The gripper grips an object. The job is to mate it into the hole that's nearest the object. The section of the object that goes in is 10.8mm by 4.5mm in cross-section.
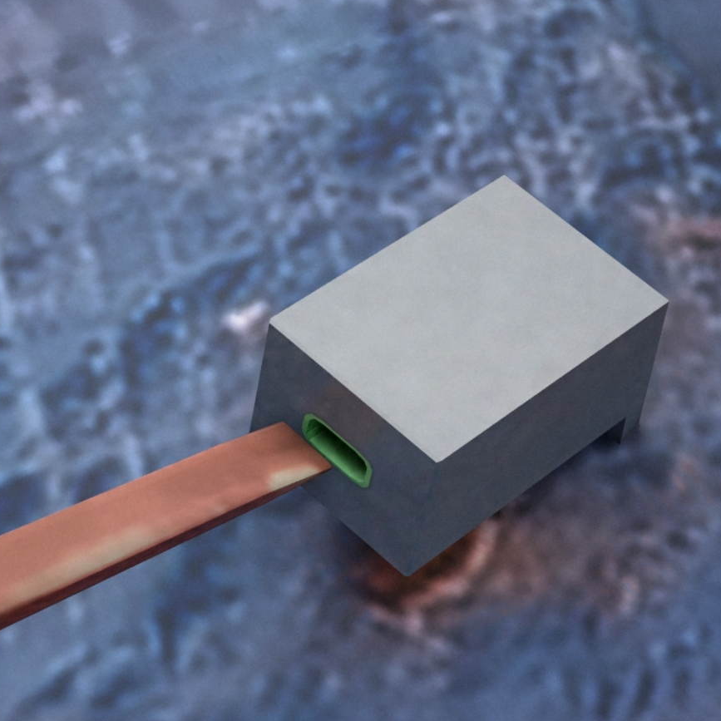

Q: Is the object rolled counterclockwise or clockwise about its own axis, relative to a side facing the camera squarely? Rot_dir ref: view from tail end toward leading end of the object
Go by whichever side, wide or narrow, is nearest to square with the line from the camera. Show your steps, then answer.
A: Across its leading end, its midline runs from (282, 422) to (332, 468)
Square to the camera, that would run from (292, 411) to (321, 478)
So it's rolled about 32° counterclockwise
Answer: counterclockwise
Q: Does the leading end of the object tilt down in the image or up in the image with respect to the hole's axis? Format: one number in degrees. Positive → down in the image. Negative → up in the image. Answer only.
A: +7
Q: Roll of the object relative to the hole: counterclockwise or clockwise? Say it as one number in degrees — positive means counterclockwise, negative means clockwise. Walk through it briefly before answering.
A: Across its leading end, its midline runs from (282, 422) to (332, 468)
Matched to the hole, that would run from (281, 423) to (332, 467)
So it's rolled about 2° clockwise
Answer: -2
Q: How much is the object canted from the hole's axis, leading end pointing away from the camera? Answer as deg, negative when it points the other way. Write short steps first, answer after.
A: If it were straight, the object would be seen about 57° from end-on
It's seen about 45° from end-on
Its tail end leans 57 - 45 = 12° closer to the camera, so its leading end points farther from the camera
Answer: +12
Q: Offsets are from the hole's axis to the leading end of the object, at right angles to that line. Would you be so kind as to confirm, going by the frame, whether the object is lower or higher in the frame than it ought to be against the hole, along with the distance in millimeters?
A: Higher, 2.9 mm
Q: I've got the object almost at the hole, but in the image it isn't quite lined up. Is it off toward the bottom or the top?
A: top
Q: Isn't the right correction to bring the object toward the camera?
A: Yes
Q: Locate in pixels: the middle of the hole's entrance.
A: (336, 450)
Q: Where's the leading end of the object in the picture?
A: (307, 445)
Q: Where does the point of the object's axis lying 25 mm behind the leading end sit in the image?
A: (185, 498)
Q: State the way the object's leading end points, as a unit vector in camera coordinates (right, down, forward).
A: [0.63, -0.31, 0.71]
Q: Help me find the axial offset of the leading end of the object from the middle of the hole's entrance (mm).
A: 2.4
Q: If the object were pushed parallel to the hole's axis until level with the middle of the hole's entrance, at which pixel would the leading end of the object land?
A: (318, 437)
